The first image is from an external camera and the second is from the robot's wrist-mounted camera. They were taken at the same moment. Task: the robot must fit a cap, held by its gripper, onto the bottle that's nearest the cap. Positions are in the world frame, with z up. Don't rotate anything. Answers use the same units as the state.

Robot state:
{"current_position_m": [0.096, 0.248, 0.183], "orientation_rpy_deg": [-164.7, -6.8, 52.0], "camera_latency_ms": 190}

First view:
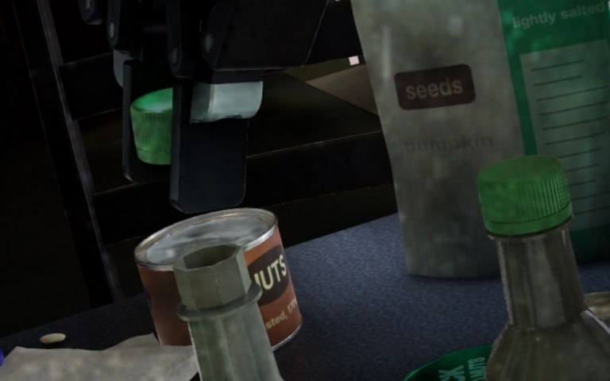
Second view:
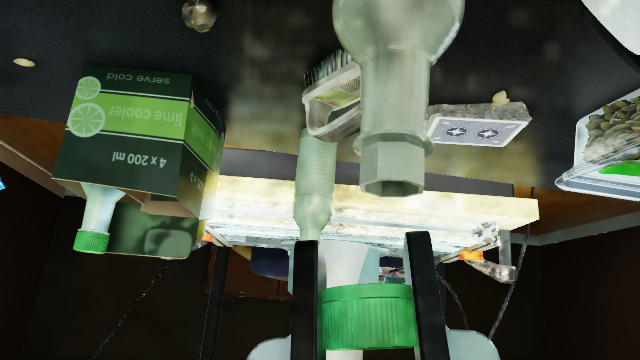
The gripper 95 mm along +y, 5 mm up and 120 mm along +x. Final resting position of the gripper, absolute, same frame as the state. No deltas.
[0.216, 0.343, 0.188]
